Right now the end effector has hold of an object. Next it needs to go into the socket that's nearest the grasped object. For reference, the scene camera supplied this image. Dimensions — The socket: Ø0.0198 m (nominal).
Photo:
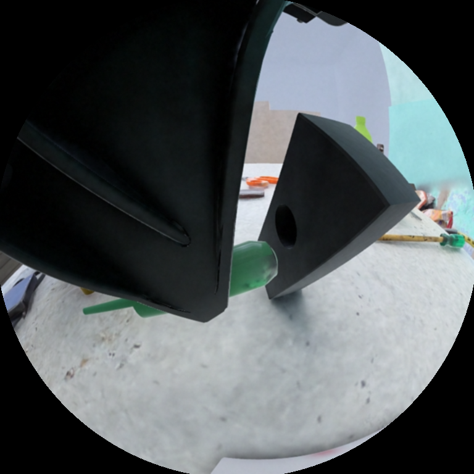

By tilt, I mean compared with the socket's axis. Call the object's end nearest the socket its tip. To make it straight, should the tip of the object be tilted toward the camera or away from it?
The tip should be tilted 5° away from the camera.

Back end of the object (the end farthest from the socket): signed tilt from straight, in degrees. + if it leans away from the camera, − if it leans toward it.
5°

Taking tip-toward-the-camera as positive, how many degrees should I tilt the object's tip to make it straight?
-5 degrees

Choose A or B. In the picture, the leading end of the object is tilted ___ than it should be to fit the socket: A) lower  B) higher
B

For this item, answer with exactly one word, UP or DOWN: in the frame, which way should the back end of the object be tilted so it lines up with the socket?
UP

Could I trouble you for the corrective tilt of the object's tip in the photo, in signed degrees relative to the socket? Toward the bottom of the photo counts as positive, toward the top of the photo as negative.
+7°

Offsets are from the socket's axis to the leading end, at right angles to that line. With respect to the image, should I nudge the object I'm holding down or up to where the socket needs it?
up

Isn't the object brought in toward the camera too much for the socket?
Yes

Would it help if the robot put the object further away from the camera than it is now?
Yes

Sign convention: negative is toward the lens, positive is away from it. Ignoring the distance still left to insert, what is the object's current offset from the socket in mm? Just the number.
-5
